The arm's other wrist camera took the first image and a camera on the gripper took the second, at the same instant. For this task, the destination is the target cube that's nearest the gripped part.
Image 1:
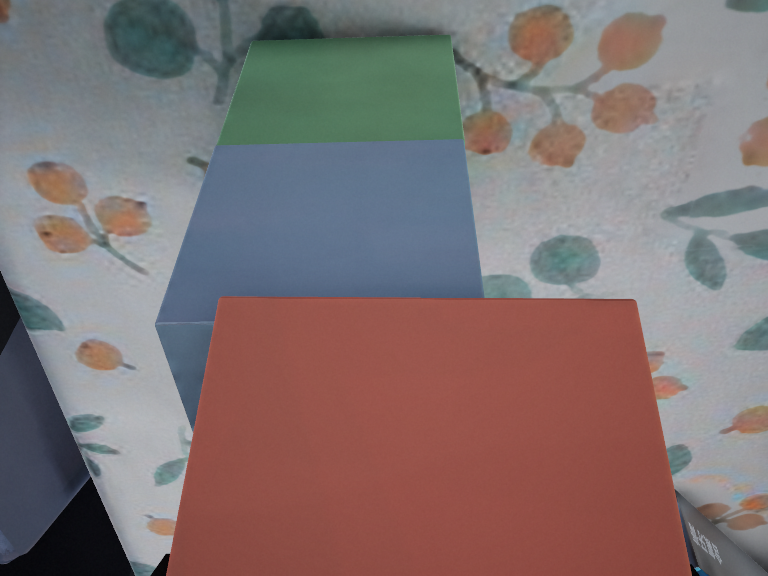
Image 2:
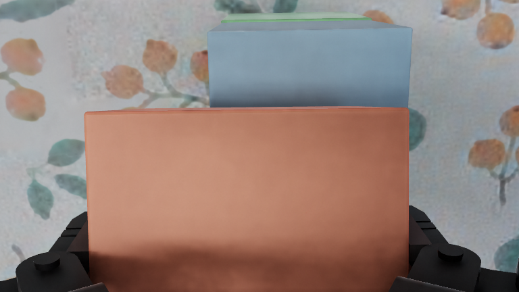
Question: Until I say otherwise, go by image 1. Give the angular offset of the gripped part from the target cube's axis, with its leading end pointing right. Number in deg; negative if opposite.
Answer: 1
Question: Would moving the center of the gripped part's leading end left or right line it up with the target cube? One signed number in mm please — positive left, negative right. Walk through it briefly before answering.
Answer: Leading end at (423, 393), target cube at (333, 424)
Gap along the axis ≈ 10.8 mm
Pushed straight on, it lands at (422, 354)
Its miss has a component of 86.5 px right
Scale that way ≈ 4.38 px/mm
Offset = 86.5 / 4.38 = 19.7 mm
=> 19.7
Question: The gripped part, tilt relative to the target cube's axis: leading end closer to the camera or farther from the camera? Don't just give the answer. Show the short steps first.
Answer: Leading end at (423, 393)
30 mm back along its center line: (423, 540)
If it were straight, that would be at (428, 526)
The difference has a component of 17.2 px farther from the camera
At about 2.84 px/mm, that's 17.2 / 2.84 = 6.1 mm
Its tail end leans asin(6.1 / 30) = 12° that way, so its leading end points closer to the camera
=> closer
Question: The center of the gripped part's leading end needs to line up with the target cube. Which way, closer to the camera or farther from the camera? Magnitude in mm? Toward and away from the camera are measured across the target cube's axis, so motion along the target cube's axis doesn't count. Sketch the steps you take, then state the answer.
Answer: Image 1: leading end at (423, 393), target cube at (333, 424)
Image 2: leading end at (249, 208), target cube at (308, 130)
Let g be the gap along the axis, d the offset away from image 1's camera, and s the offset to the right in image 1
s ≈ 19.8 mm
In image 1 it looks -7.6 mm out along the axis: 0.8 g + 0.59 d - 0.04 s = -7.6
In image 2 it looks 18.3 mm out along the axis: 0.26 g - 0.89 d - 0.38 s = 18.3
Solving: g = 10.6 mm, d = -25.9 mm
=> farther, 25.9 mm
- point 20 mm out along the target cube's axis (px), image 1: (327, 499)
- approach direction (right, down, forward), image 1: [0.01, -0.68, 0.73]
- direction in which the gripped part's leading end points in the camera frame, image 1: [0.03, -0.81, 0.58]
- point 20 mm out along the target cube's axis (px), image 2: (314, 146)
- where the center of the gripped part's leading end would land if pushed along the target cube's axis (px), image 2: (250, 197)
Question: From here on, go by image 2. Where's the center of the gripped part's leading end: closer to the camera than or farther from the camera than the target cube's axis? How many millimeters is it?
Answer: farther, 22.4 mm
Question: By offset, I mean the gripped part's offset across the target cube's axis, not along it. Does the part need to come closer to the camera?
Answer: Yes.
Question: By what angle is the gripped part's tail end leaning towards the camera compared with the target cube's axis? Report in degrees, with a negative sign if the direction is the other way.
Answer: 11
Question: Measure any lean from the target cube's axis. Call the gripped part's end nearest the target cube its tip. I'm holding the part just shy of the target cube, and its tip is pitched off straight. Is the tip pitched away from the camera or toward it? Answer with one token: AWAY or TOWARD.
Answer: AWAY
